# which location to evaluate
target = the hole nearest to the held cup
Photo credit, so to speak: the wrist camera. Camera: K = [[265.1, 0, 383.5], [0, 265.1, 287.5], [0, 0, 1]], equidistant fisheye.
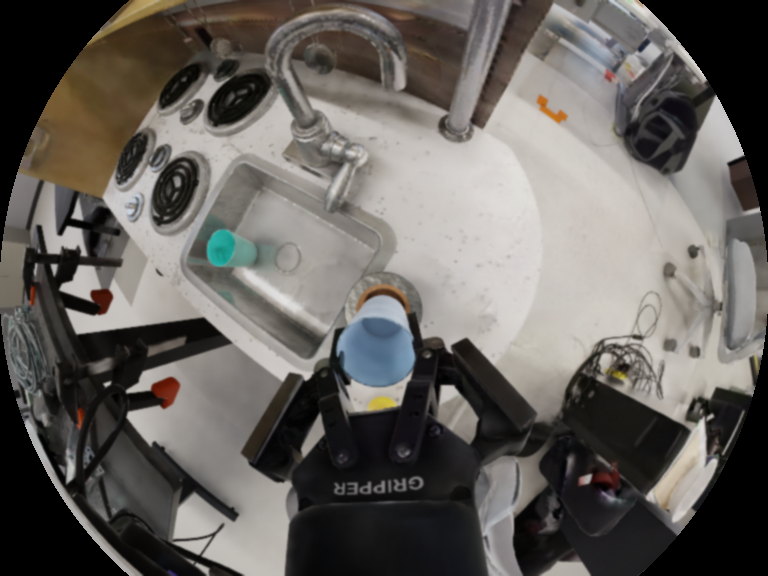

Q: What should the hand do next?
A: Tilt the held cup's back end 14° toward the top of the picture, pivoting on its leading end. Move the held cup 1 mm to the left and 4 mm toward the top of the picture. Then push it straight in.
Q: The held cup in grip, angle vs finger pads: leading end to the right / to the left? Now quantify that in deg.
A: 0°
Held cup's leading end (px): [382, 317]
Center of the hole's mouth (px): [383, 311]
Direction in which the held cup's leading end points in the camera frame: [0.05, -0.23, 0.97]
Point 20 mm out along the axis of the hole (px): [381, 312]
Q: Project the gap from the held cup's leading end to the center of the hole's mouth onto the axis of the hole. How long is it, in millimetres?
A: Can't tell exactly from nearly end-on: roughly 7 to 32 mm. A look from the side would help.
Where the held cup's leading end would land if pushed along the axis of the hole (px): [383, 315]
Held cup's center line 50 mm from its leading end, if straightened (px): [378, 324]
